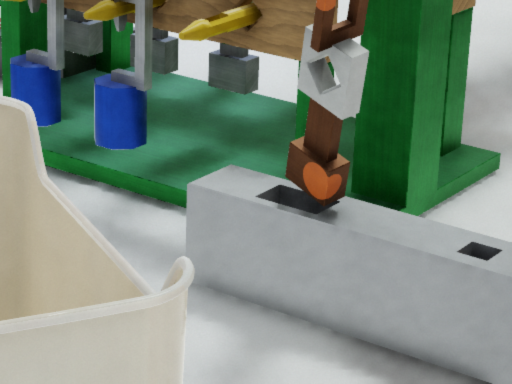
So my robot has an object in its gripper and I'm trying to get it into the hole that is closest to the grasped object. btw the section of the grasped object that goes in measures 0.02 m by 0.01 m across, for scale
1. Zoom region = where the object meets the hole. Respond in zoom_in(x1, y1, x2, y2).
zoom_in(160, 0, 460, 300)
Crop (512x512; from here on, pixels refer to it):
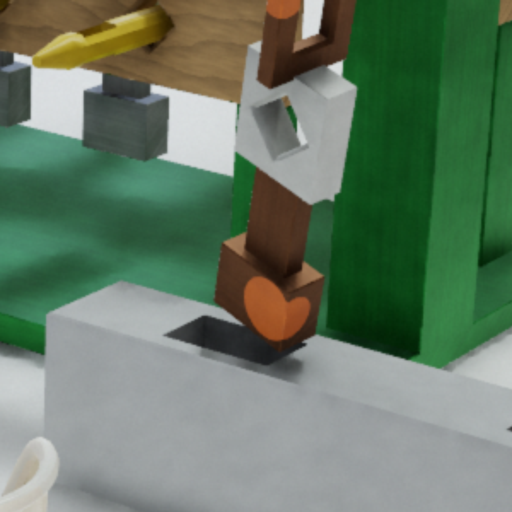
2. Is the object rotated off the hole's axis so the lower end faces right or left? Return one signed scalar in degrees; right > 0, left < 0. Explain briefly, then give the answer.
Lower end at (263, 318)
50 mm back along its center line: (295, 110)
If it were straight, that would be at (276, 77)
The difference has a component of 19.8 px right
At about 5.24 px/mm, that's 19.8 / 5.24 = 3.8 mm
Its top leans asin(3.8 / 50) = 4° that way, so its lower end points left
So: -4
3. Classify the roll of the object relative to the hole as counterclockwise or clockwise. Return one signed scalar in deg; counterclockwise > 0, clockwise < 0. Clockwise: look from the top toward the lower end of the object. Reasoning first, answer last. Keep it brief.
Across its lower end, its midline runs from (230, 293) to (297, 344)
Matched to the hole, that would run from (223, 297) to (305, 340)
So it's rolled about 13° clockwise
So: -13
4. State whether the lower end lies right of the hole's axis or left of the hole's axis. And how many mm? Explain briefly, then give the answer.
Lower end at (263, 318), hole at (235, 339)
Gap along the axis ≈ 6.8 mm
Pushed straight in, it lands at (262, 350)
Its miss has a component of 27.7 px right
Scale that way ≈ 4.94 px/mm
Offset = 27.7 / 4.94 = 5.6 mm
So: right, 5.6 mm
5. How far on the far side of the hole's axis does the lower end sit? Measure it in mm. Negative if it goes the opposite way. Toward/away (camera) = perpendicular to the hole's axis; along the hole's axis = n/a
-5.0
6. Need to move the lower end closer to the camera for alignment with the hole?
no
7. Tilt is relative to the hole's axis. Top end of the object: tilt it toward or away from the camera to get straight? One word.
away
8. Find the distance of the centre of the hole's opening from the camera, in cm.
51.3 cm
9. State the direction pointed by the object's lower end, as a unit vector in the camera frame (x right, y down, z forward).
[-0.10, 0.78, 0.62]
